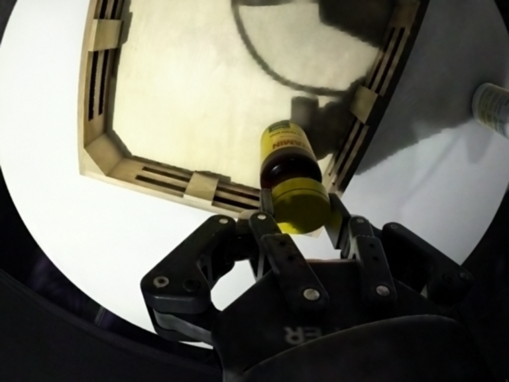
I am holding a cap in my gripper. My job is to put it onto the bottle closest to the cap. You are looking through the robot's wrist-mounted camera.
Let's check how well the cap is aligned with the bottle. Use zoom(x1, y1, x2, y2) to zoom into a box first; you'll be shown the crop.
zoom(260, 110, 390, 240)
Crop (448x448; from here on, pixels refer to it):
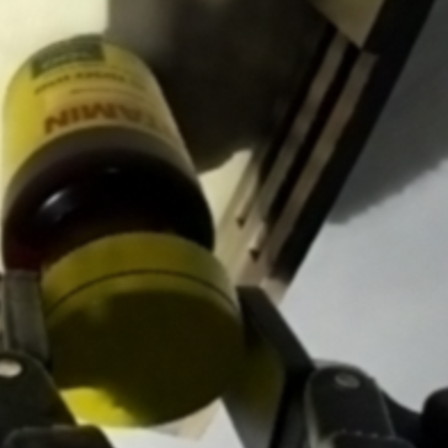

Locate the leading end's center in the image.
(133, 310)

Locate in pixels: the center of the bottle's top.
(118, 298)

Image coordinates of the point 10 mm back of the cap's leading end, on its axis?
(138, 348)

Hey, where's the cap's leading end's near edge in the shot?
(118, 233)

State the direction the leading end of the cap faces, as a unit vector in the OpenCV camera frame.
[0.03, -0.69, 0.73]

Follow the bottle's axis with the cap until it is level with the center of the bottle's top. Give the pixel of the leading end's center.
(124, 265)

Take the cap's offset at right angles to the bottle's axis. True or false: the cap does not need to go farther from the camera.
False

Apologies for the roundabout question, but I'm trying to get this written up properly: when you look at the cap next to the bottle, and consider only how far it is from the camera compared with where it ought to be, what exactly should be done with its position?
Move it farther from the camera

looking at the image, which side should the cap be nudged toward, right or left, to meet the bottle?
left

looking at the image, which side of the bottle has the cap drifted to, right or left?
right

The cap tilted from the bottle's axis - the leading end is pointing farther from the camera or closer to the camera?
Closer

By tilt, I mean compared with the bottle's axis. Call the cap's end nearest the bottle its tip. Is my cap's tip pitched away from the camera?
No.

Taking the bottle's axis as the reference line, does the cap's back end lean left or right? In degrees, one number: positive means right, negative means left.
-3
